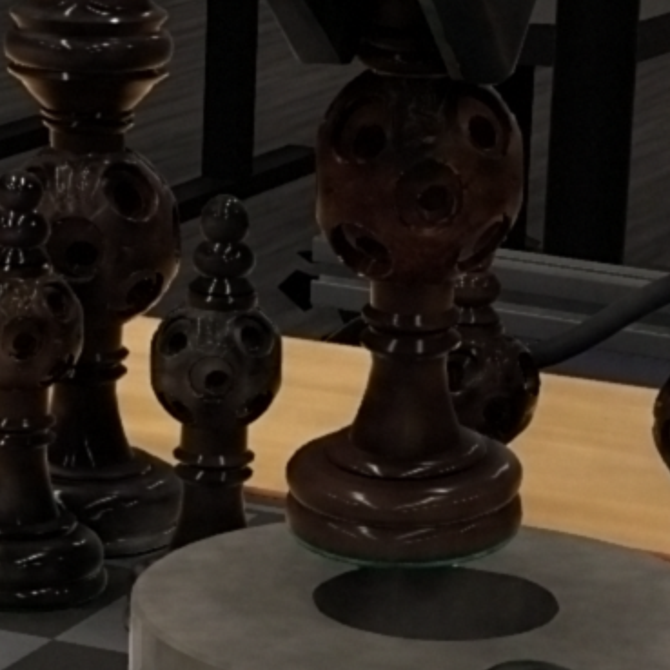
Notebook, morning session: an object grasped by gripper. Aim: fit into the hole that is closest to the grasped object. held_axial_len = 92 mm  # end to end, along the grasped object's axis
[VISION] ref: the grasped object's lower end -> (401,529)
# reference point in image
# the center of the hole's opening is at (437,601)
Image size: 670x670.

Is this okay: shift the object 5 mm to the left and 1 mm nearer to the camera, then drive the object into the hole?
No. That move goes the wrong way. Swing the object's top 2.8° further from the camera, pivoting on its bottom. Move the object 5 mm to the right and 1 mm nearer to the camera. Then push it straight in.

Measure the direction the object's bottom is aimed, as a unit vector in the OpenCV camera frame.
[-0.01, 0.96, 0.28]

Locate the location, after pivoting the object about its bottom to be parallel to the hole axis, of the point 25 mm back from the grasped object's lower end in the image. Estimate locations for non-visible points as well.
(410,341)

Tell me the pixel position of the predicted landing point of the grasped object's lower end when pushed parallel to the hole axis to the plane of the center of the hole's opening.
(398,597)

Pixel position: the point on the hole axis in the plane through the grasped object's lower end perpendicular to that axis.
(440,533)
